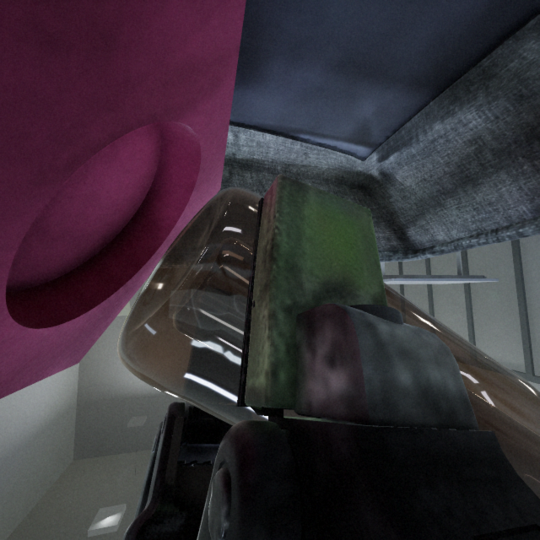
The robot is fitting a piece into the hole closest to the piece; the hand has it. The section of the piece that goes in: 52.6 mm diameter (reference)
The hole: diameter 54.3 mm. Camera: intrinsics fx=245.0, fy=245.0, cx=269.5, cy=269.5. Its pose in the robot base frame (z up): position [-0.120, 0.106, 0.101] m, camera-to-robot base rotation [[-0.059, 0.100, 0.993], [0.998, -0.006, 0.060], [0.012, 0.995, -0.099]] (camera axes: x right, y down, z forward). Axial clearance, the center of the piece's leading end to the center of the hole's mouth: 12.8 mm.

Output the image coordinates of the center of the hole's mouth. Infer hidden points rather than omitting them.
(132, 230)
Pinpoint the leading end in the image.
(178, 264)
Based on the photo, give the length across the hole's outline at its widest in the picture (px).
260
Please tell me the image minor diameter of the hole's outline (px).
114
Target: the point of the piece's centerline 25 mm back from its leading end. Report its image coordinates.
(259, 313)
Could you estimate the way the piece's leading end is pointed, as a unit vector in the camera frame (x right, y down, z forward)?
[-0.83, -0.54, -0.16]
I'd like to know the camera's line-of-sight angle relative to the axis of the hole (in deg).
69
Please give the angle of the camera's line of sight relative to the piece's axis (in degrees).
81
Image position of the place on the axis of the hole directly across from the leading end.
(178, 261)
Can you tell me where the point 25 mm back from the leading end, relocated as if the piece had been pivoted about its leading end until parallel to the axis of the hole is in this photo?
(257, 317)
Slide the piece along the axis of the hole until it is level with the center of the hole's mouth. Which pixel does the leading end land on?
(135, 234)
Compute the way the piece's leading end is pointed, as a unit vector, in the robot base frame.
[-0.16, -0.83, -0.53]
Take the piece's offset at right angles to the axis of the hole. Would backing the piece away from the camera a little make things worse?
Yes
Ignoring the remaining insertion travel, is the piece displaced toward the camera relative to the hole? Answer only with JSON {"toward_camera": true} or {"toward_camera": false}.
{"toward_camera": false}
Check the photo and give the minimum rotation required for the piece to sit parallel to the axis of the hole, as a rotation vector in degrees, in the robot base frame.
[3, -1, 1]
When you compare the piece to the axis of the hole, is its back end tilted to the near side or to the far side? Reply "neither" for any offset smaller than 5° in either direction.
neither
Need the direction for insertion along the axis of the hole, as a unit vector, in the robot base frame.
[-0.14, -0.81, -0.57]
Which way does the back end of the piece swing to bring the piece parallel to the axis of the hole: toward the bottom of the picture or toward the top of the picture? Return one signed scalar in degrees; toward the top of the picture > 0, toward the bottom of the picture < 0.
-3
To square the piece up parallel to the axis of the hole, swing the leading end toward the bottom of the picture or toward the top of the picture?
Up
